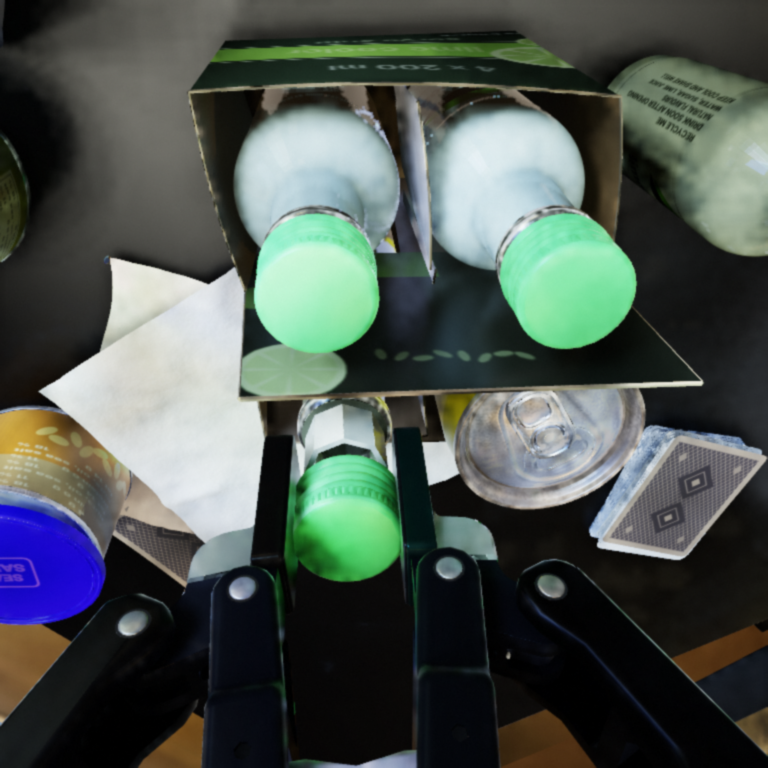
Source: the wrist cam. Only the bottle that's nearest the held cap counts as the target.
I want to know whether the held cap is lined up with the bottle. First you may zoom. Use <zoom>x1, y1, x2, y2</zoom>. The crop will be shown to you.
<zoom>250, 400, 420, 570</zoom>
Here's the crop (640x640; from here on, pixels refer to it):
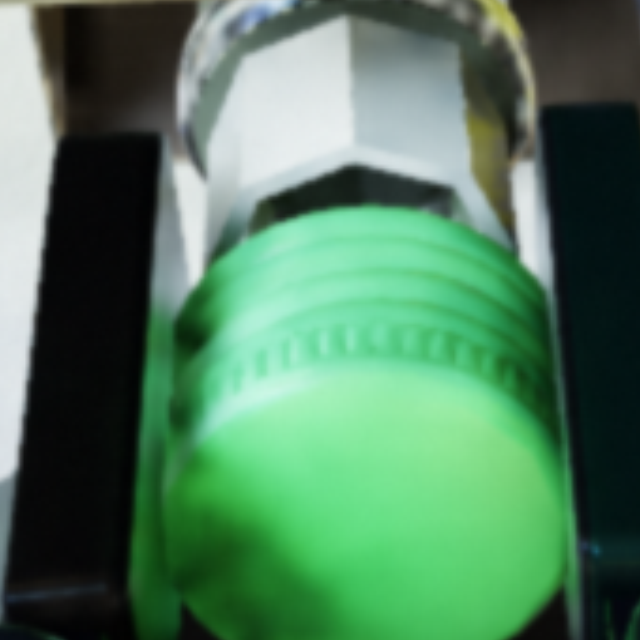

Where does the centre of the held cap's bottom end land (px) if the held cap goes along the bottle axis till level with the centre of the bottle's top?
[365, 311]

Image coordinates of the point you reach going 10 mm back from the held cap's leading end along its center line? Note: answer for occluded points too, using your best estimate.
[369, 458]

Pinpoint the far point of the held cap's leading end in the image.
[372, 506]

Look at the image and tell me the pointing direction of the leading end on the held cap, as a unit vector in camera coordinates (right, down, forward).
[-0.06, -0.48, 0.88]

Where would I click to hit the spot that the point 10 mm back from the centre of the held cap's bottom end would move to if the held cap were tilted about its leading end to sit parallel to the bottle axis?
[371, 469]

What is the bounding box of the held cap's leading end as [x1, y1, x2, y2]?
[169, 192, 563, 506]

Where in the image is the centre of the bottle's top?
[362, 265]

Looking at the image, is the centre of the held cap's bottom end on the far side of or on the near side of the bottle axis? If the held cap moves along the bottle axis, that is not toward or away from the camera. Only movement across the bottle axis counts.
far side

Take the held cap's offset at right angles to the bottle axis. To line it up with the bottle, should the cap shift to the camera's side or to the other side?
the camera's side

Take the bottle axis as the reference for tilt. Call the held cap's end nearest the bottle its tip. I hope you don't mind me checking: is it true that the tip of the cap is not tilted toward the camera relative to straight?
Yes

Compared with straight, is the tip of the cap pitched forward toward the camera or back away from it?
The tip is pitched back away from the camera.

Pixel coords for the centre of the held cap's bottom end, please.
[367, 355]

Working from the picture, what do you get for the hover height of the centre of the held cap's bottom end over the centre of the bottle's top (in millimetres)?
4.2 mm
